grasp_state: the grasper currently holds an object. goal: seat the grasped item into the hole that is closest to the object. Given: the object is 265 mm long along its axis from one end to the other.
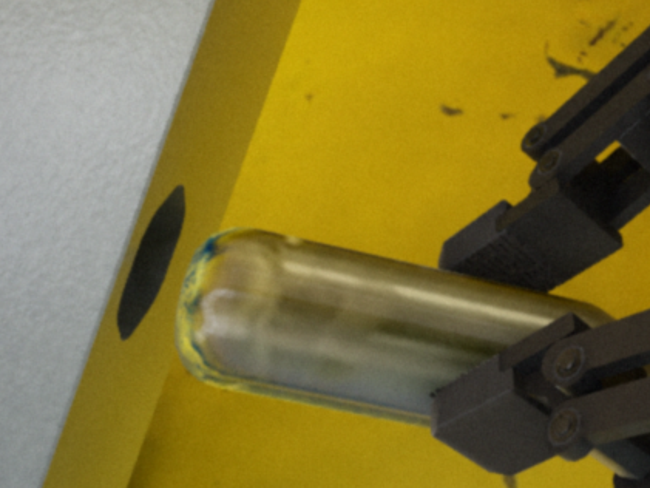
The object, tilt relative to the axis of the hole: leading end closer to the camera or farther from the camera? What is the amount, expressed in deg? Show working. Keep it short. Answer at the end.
If it were straight, the object would be seen about 80° from end-on
It's seen about 86° from end-on
Its tail end leans 86 - 80 = 6° farther from the camera, so its leading end points closer to the camera
Answer: closer, 6°

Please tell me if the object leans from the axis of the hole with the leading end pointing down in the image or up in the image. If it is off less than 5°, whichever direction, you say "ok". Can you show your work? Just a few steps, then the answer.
Leading end at [181, 295]
30 mm back along its center line: [352, 331]
If it were straight, that would be at [346, 355]
The difference has a component of 24.6 px up in the image
At about 5.82 px/mm, that's 24.6 / 5.82 = 4.2 mm
Its tail end leans asin(4.2 / 30) = 8° that way, so its leading end points down in the image
Answer: down

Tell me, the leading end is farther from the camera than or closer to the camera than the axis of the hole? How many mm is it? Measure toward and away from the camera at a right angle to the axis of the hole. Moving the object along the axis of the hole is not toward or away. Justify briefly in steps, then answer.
Leading end at [181, 295], hole at [153, 262]
Gap along the axis ≈ 7.8 mm
Pushed straight in, it lands at [138, 280]
Its miss has a component of 7.0 px closer to the camera
Scale that way ≈ 1.27 px/mm
Offset = 7.0 / 1.27 = 5.5 mm
Answer: closer, 5.5 mm
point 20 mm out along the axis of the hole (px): [259, 301]
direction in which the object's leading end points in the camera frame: [-0.97, -0.22, -0.13]
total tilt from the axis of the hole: 10°
